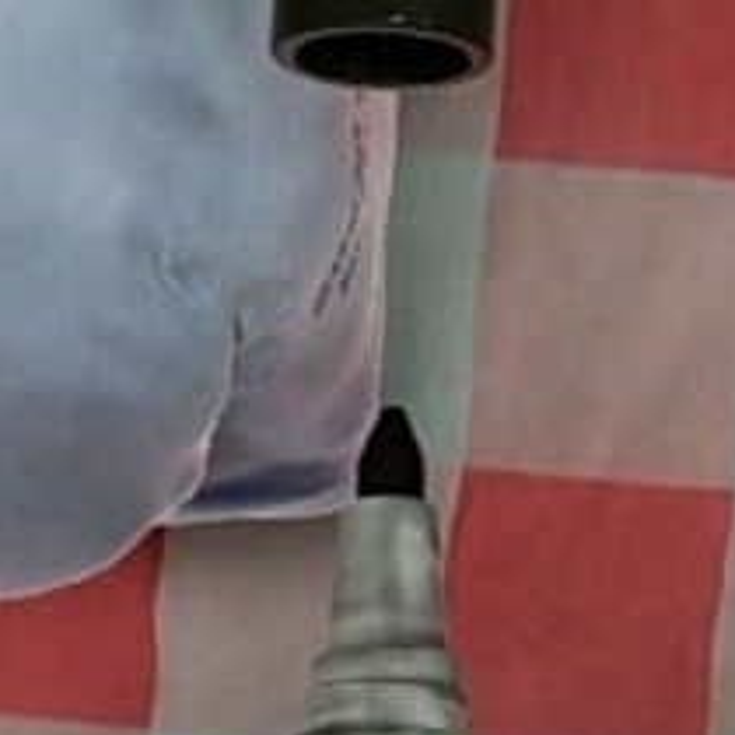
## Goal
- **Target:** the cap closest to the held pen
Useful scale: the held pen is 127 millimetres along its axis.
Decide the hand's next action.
Swing the held pen's back end 13 degrees farther from the camera, pivoting on its leading end. Move the held pen 2.0 mm left. Then guide it straight in.

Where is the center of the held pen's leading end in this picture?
(392, 409)

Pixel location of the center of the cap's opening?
(382, 59)

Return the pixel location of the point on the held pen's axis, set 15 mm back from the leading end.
(387, 609)

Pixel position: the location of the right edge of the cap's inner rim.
(470, 63)

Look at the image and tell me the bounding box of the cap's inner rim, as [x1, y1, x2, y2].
[293, 32, 470, 84]

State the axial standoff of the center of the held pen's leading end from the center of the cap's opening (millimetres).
23.9

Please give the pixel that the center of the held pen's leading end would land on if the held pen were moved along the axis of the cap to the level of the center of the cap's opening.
(409, 62)

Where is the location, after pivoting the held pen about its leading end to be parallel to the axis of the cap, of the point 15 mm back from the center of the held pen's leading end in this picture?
(382, 615)
